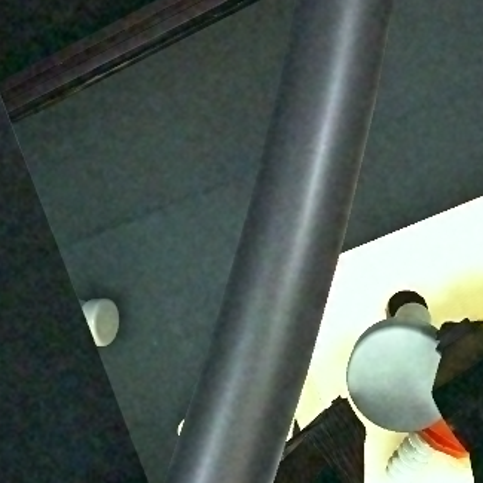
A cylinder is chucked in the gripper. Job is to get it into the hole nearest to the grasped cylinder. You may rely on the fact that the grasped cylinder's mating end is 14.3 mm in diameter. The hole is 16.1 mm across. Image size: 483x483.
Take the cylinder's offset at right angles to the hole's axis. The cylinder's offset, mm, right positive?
2.6 mm
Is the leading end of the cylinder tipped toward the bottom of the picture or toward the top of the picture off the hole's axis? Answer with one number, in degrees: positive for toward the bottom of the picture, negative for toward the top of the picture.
-7
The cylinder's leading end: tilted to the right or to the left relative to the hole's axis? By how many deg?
right, 1 deg
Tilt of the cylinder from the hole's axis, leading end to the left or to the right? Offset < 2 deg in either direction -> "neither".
neither
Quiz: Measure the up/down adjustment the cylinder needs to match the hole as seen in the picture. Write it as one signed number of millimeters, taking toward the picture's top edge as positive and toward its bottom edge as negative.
+2.7 mm
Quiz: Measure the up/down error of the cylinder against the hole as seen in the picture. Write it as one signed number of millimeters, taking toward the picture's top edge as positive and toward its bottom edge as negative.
-2.7 mm
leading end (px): (413, 320)
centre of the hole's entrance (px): (406, 311)
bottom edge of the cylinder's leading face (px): (413, 338)
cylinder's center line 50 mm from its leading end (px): (402, 374)
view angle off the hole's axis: 11 deg
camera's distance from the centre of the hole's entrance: 23.7 cm
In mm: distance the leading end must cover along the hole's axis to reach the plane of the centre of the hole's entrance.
Unclear from nearly end-on: probably 0 to 7 mm. A side view would settle it.
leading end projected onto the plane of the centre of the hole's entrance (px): (413, 318)
